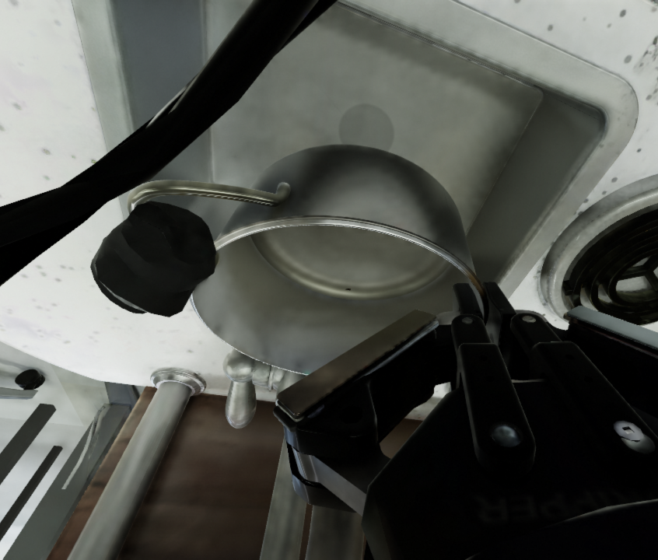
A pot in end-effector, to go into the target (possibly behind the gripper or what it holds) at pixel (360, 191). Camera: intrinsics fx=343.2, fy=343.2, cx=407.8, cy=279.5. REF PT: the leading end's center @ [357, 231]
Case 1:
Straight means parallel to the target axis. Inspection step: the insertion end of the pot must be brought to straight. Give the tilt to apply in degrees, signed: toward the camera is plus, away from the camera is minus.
-9°

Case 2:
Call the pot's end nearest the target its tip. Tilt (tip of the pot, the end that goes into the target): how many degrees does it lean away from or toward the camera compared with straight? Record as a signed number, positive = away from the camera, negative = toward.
-9°

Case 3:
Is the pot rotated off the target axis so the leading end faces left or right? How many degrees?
0°

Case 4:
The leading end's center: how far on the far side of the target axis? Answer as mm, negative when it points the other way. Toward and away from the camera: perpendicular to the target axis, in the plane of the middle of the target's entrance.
17.7

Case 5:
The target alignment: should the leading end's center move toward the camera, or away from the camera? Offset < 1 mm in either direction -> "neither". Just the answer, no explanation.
toward
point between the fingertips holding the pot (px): [474, 298]
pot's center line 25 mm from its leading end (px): [353, 265]
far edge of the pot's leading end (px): [350, 285]
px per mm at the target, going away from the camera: 1.6
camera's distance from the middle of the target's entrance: 20.2 cm
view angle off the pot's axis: 45°
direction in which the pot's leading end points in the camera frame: [0.00, -0.79, 0.62]
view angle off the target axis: 29°
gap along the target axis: 14.5 mm
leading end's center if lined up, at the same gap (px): [358, 204]
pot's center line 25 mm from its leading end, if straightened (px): [354, 259]
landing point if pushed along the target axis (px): [359, 218]
